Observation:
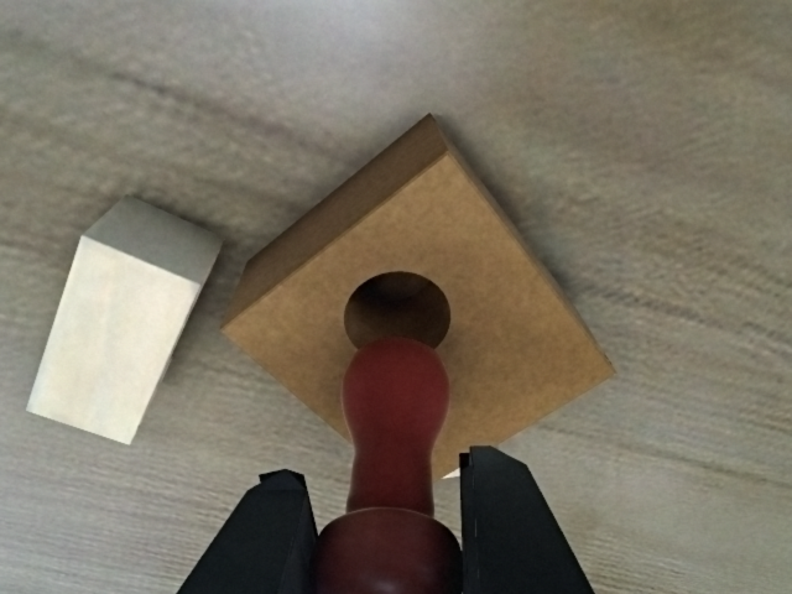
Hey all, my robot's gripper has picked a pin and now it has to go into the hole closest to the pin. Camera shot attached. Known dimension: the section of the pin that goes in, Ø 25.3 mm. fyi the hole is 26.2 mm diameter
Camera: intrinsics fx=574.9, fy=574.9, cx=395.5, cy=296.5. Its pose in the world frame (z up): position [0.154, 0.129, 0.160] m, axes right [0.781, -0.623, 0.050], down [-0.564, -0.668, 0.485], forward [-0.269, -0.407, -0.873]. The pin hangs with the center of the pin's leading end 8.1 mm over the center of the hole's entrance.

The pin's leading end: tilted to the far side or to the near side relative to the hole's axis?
near side
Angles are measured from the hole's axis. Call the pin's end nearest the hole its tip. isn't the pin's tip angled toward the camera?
yes
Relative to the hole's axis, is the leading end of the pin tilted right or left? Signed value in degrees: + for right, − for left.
6
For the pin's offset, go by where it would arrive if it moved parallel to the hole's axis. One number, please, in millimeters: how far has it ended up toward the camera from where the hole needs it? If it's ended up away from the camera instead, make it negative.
-9 mm
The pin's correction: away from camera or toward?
Toward the camera.
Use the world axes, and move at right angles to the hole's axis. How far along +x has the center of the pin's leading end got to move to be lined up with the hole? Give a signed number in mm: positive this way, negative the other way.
6
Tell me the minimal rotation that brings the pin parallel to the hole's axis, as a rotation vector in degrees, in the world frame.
[-7, 12, 0]
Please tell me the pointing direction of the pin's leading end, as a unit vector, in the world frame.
[0.21, 0.12, -0.97]
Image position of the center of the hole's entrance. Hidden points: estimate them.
[397, 319]
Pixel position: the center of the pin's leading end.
[397, 369]
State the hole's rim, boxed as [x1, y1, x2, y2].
[343, 271, 450, 363]
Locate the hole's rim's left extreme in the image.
[344, 324]
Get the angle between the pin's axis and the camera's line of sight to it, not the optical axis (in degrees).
49
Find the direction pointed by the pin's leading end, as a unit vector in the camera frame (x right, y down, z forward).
[0.04, -0.67, 0.75]
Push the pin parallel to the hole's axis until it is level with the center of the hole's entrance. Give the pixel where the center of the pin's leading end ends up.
[395, 350]
